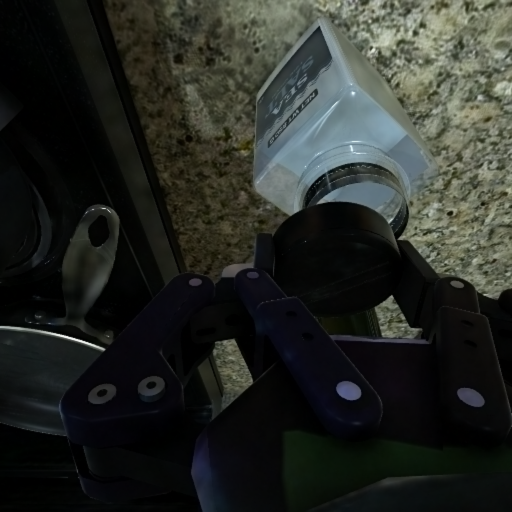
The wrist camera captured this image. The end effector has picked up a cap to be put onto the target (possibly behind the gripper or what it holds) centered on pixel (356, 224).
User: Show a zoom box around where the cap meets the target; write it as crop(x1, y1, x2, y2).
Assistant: crop(240, 80, 490, 330)
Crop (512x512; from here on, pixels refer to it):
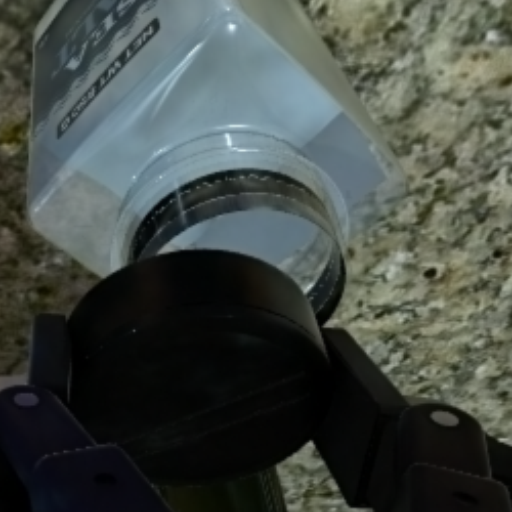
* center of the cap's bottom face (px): (185, 345)
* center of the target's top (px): (239, 296)
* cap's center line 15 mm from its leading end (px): (193, 397)
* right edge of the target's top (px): (353, 269)
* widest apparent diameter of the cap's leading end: 254 px
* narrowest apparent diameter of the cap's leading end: 175 px
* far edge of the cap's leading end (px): (205, 421)
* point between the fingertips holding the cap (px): (182, 355)
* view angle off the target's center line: 42°
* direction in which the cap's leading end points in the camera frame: [0.03, -0.72, 0.69]
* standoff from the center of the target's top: 9.9 mm
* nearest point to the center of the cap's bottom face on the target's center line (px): (247, 325)
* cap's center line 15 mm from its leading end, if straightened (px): (194, 396)
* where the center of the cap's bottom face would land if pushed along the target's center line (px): (179, 315)
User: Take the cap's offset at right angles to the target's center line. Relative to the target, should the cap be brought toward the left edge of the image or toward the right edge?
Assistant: It should be brought toward the right edge.
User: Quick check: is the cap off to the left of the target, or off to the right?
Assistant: It's off to the left.
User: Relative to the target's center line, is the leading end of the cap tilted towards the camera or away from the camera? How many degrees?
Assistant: towards, 1°
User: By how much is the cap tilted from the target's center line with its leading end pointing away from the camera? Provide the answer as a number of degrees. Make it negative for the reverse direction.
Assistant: -1
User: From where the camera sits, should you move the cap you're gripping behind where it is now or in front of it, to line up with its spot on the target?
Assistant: In front
